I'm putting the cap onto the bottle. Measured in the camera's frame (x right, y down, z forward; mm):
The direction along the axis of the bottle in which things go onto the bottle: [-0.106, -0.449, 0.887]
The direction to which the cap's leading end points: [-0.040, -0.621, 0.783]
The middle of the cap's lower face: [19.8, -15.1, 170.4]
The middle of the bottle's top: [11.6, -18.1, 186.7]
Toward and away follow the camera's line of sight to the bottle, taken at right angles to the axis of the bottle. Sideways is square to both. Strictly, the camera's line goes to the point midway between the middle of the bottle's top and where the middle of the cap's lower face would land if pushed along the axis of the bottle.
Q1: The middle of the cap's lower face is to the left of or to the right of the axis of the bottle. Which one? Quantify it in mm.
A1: right, 8 mm

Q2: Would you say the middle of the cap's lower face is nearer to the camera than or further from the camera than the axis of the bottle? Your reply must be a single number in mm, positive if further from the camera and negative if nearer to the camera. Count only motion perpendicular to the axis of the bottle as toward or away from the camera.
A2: -1

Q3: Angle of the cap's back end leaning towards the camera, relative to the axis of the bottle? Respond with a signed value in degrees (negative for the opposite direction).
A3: -9

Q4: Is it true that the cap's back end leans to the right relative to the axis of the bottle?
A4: no
